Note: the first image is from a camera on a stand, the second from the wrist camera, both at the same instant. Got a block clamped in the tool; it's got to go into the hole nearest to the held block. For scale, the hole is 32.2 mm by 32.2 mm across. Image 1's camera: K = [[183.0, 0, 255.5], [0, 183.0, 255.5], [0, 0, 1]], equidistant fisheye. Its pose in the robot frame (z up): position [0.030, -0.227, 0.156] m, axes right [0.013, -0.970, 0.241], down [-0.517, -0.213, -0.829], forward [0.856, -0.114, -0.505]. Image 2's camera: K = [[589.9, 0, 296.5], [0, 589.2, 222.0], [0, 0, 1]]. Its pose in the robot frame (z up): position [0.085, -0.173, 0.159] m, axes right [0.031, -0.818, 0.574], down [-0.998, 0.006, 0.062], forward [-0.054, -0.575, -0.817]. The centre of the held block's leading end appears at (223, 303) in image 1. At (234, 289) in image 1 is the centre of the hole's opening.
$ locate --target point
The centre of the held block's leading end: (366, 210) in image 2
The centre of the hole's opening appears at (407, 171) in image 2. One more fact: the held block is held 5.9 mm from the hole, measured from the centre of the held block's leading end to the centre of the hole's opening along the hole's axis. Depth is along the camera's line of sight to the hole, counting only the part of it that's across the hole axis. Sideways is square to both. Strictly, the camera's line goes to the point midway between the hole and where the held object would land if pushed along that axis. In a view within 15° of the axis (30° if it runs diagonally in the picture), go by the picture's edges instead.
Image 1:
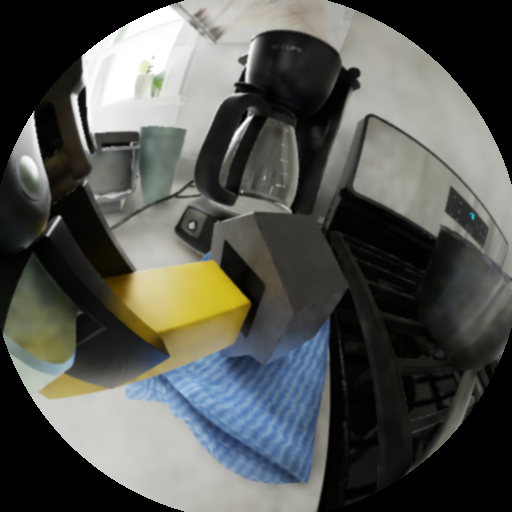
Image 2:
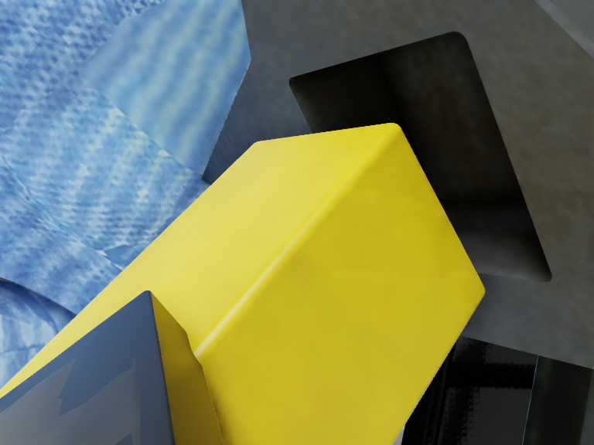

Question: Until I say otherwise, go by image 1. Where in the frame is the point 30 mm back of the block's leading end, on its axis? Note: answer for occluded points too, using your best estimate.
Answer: (153, 323)

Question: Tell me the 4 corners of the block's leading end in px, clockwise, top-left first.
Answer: (213, 258), (253, 303), (234, 344), (204, 302)

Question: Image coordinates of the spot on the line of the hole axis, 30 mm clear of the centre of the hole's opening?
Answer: (164, 304)

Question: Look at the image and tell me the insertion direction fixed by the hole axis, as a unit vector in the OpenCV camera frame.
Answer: [0.82, -0.11, 0.57]

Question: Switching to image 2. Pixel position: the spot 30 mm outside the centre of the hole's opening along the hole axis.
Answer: (238, 312)

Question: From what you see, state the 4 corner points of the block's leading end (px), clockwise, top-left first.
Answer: (255, 138), (400, 117), (491, 291), (343, 272)

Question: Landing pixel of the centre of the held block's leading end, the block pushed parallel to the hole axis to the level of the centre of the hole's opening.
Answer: (394, 187)

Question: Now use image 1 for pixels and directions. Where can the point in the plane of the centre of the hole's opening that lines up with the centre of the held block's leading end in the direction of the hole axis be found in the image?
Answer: (236, 299)

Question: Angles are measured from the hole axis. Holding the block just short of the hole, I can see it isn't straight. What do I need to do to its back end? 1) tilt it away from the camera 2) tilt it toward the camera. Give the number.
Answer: 1

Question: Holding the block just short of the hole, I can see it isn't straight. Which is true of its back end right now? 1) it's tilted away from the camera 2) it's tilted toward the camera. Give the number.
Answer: 2

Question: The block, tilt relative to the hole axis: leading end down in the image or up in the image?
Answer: Up

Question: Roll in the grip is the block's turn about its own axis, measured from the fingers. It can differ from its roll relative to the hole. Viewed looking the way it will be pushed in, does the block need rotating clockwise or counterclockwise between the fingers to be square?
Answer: counterclockwise

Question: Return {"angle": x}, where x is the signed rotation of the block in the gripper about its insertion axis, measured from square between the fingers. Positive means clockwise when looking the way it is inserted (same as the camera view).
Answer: {"angle": 2.0}

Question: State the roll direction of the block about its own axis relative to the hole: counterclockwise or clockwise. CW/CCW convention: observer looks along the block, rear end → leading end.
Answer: Clockwise
